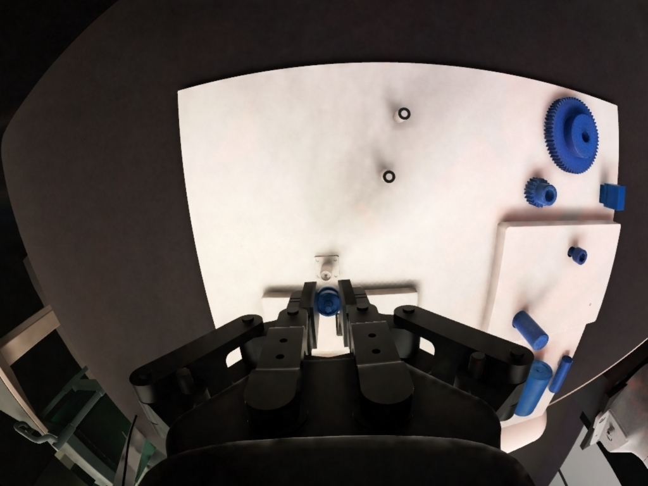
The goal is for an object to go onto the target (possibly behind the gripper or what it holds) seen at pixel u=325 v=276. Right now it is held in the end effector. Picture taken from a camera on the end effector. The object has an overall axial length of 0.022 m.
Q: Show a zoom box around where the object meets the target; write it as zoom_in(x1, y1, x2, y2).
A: zoom_in(280, 250, 380, 350)
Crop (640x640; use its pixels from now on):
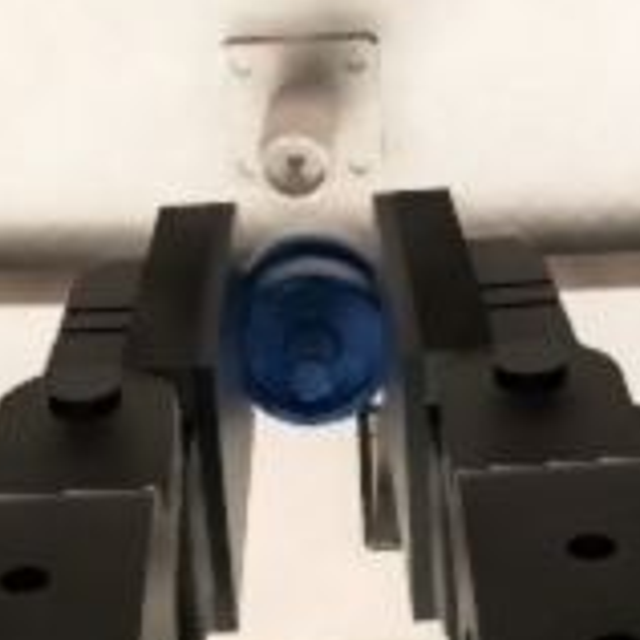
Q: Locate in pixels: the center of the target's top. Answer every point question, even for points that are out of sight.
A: (295, 170)
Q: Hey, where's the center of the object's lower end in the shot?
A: (312, 303)
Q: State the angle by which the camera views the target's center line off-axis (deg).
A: 24.9
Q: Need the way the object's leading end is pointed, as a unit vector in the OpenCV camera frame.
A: [0.01, -0.08, 1.00]
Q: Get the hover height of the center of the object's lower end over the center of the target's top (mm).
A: 24.5
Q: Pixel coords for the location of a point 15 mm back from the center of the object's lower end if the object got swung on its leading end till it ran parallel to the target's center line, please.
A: (304, 388)
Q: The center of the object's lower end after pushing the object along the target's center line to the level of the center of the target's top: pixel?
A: (323, 189)
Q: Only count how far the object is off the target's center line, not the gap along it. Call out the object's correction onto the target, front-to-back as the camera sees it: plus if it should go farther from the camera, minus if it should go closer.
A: -1.9 mm
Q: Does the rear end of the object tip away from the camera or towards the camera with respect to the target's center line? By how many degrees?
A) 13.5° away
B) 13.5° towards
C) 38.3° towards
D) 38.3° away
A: B
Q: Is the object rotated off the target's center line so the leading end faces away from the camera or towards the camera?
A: Away
